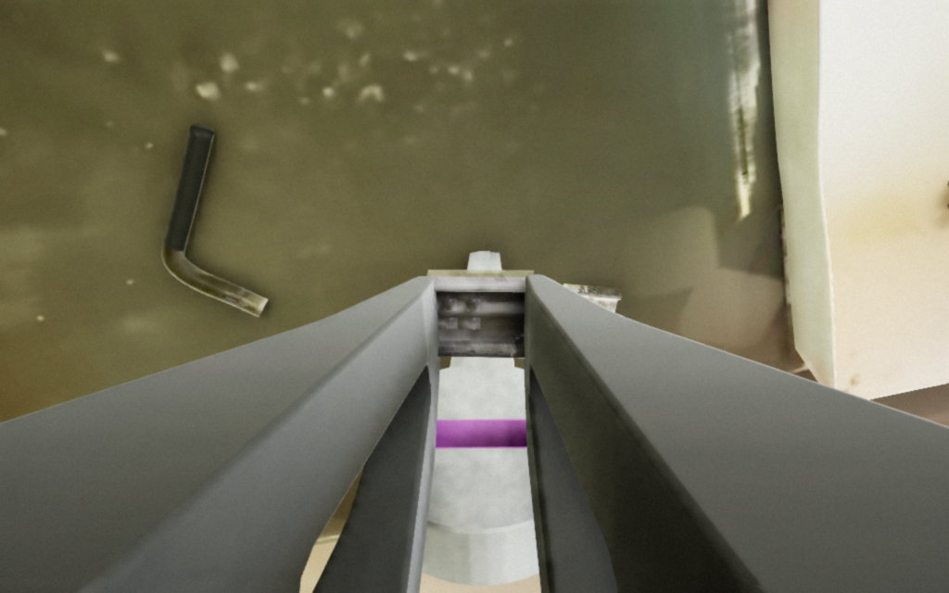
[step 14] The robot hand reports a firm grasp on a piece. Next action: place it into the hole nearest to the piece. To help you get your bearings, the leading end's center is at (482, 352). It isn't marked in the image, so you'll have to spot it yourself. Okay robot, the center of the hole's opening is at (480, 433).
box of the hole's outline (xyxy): [426, 420, 533, 447]
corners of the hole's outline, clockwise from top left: (430, 420), (531, 420), (533, 446), (426, 447)
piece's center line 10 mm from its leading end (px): (480, 296)
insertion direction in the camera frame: [0.03, 0.86, 0.52]
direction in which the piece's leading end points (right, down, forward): [0.03, 0.86, 0.51]
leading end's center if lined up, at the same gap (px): (477, 344)
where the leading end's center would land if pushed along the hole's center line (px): (484, 443)
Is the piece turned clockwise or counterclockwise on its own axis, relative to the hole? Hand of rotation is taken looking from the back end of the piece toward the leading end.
clockwise
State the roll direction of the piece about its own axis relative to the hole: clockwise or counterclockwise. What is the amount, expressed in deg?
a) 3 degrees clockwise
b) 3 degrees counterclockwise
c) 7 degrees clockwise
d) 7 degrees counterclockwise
a
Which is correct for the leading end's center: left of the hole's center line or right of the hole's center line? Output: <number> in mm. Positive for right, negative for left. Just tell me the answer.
0.7
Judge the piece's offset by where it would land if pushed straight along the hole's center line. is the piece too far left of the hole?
no
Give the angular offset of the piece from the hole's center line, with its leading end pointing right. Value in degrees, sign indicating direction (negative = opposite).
0
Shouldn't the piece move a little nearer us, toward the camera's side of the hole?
No
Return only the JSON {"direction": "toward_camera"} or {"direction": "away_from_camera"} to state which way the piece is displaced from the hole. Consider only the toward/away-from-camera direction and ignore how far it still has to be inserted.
{"direction": "toward_camera"}
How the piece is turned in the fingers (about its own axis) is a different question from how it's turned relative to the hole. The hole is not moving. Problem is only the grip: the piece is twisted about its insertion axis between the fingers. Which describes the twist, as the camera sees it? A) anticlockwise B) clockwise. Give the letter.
B
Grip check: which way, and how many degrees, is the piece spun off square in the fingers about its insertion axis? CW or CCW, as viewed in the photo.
CW 3°
